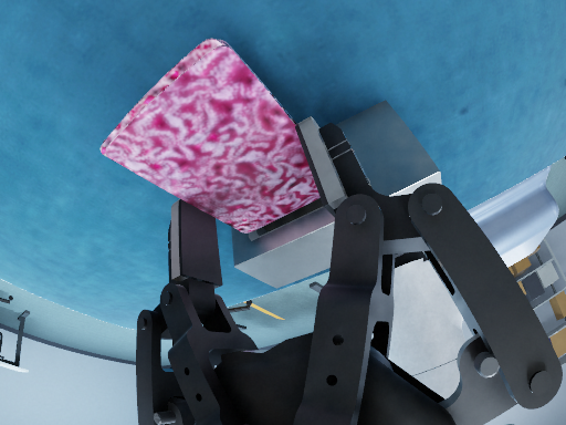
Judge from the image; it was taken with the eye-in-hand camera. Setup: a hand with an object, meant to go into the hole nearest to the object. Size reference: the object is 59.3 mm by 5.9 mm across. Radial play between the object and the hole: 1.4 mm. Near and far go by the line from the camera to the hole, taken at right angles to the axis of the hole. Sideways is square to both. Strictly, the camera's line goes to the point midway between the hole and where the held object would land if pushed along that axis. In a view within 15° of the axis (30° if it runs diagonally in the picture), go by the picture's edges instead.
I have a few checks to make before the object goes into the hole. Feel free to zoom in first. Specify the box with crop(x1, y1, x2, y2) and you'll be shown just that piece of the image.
crop(90, 0, 410, 320)
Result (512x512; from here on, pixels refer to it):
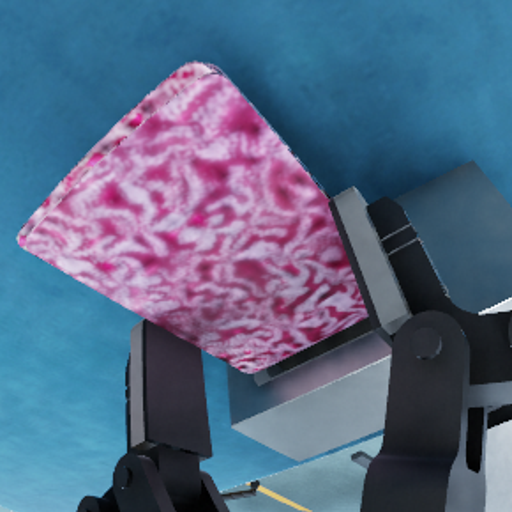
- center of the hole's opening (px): (343, 332)
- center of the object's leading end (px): (321, 332)
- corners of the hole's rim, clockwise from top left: (265, 359), (423, 281), (432, 301), (268, 379)
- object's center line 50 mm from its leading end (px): (217, 251)
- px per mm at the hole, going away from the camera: 2.3
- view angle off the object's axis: 38.3 deg
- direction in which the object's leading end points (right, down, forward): [0.51, 0.37, 0.78]
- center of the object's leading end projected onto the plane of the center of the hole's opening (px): (332, 343)
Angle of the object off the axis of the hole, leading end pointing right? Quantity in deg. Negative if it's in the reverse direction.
4.4
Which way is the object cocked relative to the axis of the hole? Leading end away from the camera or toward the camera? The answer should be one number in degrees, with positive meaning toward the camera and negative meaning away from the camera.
-4.2
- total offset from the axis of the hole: 5.4 mm
